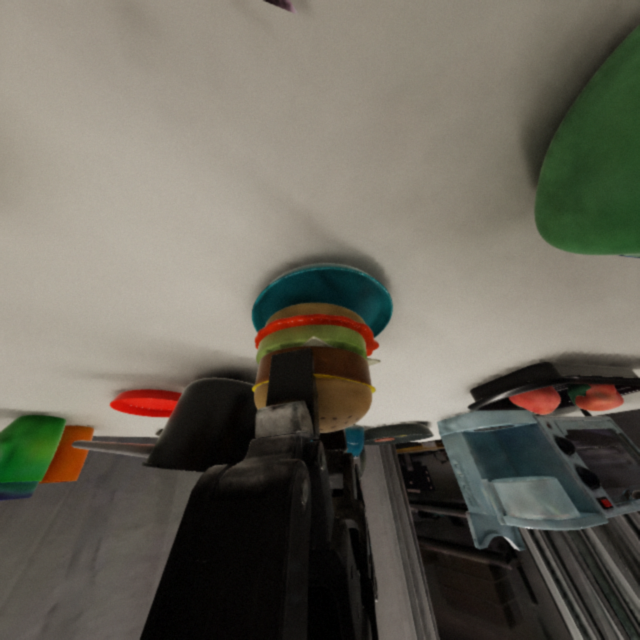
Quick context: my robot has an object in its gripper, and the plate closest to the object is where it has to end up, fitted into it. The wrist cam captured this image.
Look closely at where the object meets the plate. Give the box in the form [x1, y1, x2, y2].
[160, 160, 450, 450]
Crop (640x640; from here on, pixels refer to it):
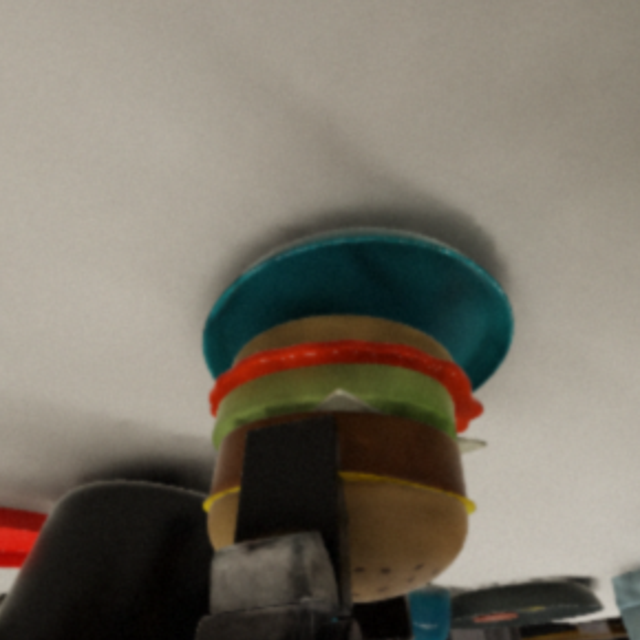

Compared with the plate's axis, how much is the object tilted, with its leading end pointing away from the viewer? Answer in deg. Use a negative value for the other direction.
-5

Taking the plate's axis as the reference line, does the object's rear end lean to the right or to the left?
left

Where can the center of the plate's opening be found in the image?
(360, 361)

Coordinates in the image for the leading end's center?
(347, 377)

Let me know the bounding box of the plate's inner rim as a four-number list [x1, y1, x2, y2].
[207, 242, 507, 430]

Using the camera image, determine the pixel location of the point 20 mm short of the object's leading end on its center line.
(345, 435)

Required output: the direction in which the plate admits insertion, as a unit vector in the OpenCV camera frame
[-0.07, -0.79, 0.61]

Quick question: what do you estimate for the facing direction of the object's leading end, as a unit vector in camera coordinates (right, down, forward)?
[0.02, -0.84, 0.54]

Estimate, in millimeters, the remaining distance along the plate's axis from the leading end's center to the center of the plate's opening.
5 mm

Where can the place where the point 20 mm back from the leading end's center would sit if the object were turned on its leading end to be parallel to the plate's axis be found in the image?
(351, 433)

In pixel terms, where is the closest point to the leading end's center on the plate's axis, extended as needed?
(361, 374)

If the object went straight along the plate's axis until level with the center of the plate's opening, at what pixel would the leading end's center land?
(346, 364)
